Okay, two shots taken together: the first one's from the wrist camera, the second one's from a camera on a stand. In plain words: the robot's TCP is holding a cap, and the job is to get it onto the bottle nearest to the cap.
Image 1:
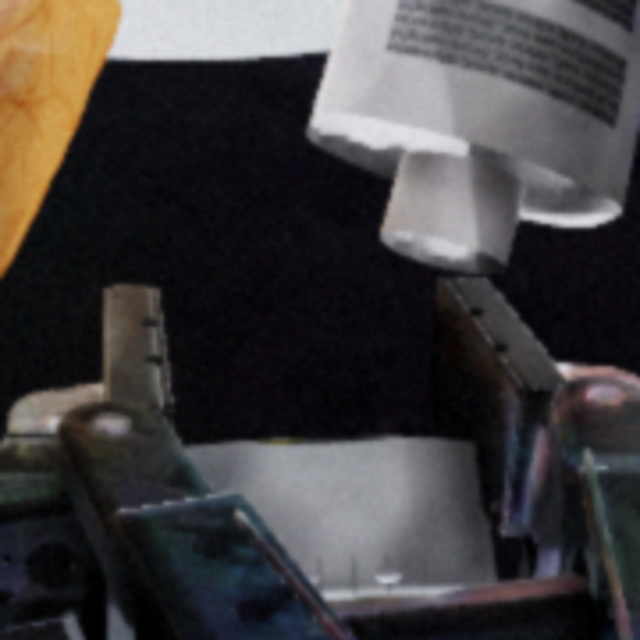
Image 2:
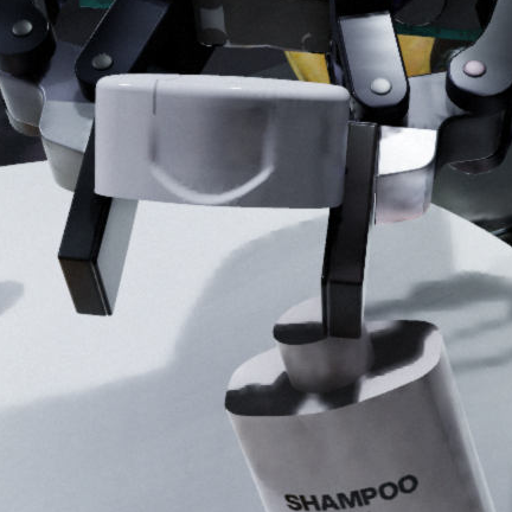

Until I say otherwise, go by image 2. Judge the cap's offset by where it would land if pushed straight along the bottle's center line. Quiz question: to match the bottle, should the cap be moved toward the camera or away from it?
Away from it
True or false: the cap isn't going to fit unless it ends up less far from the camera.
False
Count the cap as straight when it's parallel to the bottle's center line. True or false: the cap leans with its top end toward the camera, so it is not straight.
False
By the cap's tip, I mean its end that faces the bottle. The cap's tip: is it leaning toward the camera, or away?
toward
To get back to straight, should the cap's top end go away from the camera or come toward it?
Toward
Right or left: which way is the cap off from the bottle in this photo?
It's off to the left.
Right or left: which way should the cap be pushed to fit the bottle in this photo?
It should be pushed to the right.
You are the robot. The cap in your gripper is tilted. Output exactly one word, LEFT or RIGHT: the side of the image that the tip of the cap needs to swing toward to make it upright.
RIGHT
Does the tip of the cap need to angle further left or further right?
Further right
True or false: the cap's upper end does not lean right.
false
